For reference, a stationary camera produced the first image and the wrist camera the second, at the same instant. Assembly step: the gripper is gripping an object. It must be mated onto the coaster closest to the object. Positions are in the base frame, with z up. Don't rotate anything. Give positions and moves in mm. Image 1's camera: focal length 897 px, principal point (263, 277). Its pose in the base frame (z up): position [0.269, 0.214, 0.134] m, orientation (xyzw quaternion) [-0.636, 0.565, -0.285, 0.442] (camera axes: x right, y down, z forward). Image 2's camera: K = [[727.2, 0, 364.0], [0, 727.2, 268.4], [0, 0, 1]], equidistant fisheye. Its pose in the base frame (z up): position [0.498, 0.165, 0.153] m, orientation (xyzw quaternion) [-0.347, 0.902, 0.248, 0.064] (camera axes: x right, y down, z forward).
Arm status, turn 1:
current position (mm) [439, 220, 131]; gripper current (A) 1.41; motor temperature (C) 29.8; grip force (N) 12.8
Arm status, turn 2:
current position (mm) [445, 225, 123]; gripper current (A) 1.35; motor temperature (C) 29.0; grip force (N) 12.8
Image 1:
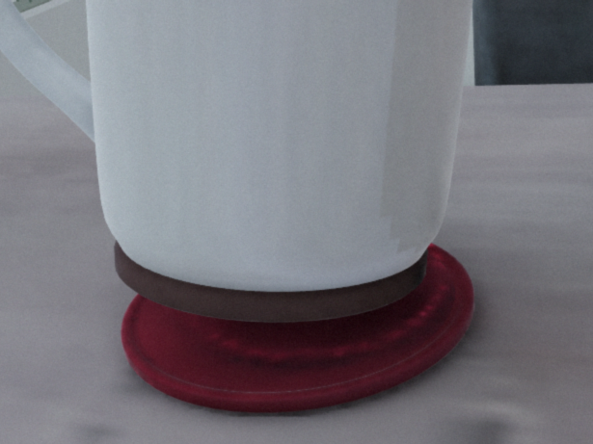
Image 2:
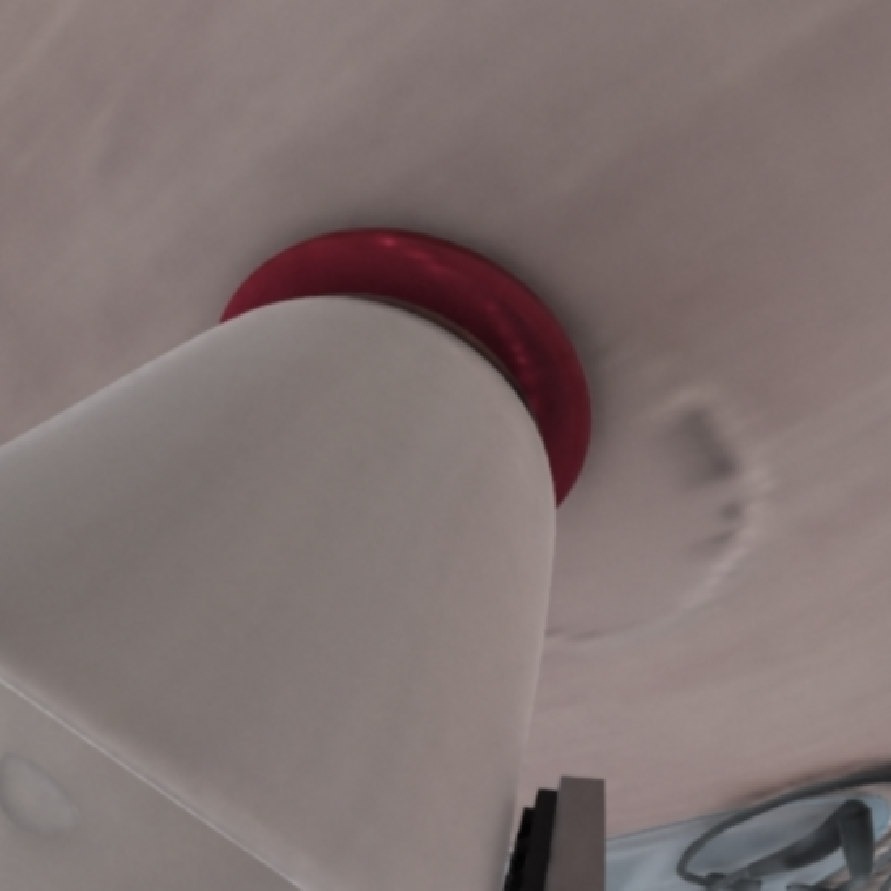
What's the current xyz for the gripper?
[445, 225, 123]
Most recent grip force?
12.8 N
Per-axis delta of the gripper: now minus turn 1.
[6, 5, -8]
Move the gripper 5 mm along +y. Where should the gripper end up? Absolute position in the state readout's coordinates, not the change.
[445, 230, 123]
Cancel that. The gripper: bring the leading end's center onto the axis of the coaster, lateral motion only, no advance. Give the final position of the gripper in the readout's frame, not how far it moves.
[446, 221, 123]
